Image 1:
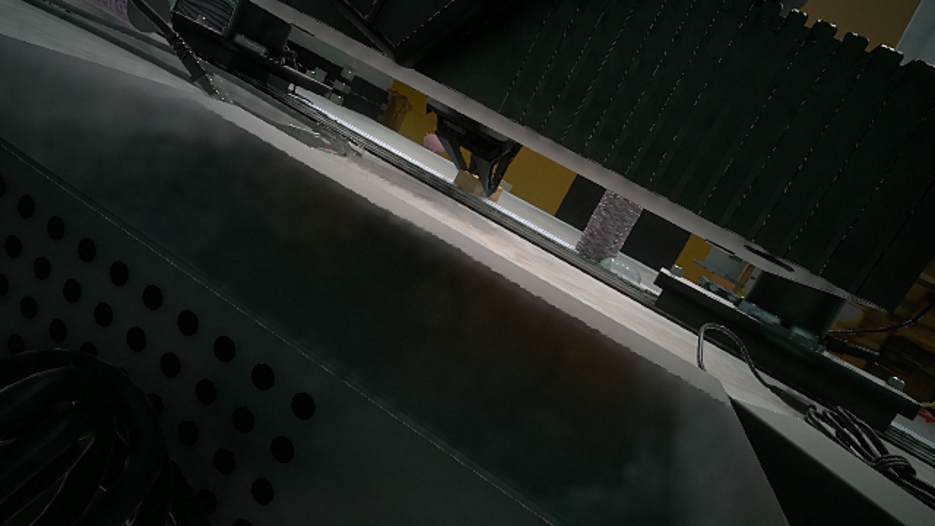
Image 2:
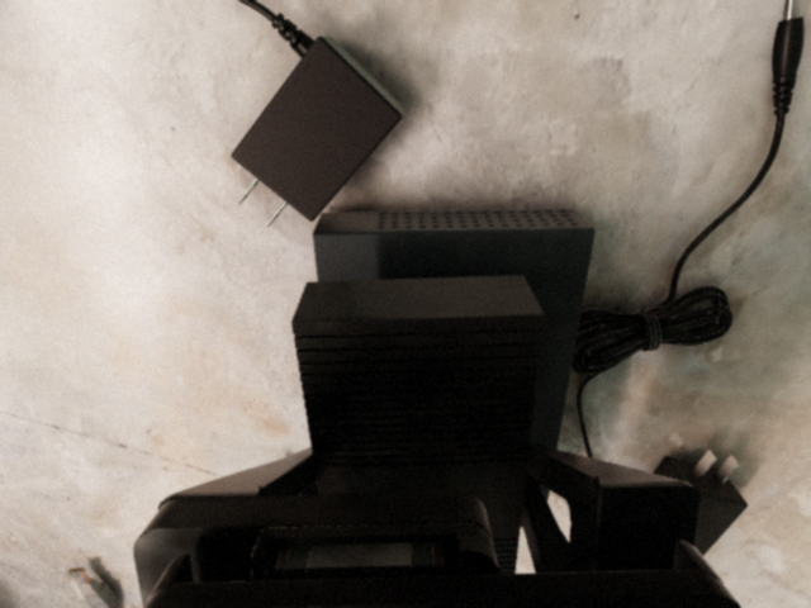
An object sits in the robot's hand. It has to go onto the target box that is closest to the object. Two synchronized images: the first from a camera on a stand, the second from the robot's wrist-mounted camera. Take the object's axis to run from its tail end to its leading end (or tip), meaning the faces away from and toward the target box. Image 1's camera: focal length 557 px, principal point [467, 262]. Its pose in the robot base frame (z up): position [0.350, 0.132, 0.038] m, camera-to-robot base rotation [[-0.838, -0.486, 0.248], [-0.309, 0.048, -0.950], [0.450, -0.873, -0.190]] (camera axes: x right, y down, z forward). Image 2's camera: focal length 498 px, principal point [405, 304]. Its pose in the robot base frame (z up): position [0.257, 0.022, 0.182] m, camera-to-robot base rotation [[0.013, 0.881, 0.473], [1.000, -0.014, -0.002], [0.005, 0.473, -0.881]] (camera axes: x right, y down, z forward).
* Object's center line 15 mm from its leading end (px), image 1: [494, 37]

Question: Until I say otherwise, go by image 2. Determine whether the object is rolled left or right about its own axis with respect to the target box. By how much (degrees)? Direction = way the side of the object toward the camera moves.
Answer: 1.0 degrees left
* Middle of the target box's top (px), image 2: [448, 407]
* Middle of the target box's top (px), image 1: [355, 221]

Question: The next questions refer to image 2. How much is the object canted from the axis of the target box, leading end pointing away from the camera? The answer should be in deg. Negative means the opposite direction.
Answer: +0.7
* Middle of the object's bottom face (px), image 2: [419, 447]

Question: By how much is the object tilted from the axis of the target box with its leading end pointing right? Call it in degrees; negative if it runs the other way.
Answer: -0.3
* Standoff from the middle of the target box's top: 27.3 mm
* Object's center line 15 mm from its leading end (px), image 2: [420, 478]
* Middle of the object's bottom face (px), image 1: [459, 109]

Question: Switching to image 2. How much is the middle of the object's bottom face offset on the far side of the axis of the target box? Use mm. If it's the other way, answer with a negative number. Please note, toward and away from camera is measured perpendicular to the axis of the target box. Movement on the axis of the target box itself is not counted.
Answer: -4.6
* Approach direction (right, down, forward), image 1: [-0.45, 0.87, 0.19]
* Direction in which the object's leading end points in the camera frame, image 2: [-0.01, -0.46, 0.89]
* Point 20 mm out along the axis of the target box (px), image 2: [452, 440]
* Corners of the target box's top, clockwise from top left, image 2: [311, 233], [597, 229], [544, 529], [343, 531]

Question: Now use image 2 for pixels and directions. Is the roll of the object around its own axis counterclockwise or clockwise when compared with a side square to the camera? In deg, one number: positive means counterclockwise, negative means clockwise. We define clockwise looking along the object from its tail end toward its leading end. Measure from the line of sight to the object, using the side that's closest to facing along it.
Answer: -0.9
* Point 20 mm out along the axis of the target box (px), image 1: [401, 122]
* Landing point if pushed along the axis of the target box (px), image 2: [417, 400]

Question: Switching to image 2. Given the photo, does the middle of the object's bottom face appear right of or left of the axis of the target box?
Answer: Left

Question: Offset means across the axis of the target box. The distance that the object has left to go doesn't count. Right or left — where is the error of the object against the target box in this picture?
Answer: Left
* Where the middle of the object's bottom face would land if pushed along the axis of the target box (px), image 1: [400, 230]

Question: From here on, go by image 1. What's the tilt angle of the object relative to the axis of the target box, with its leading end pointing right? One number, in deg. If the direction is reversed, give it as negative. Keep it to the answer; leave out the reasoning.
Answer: -0.6
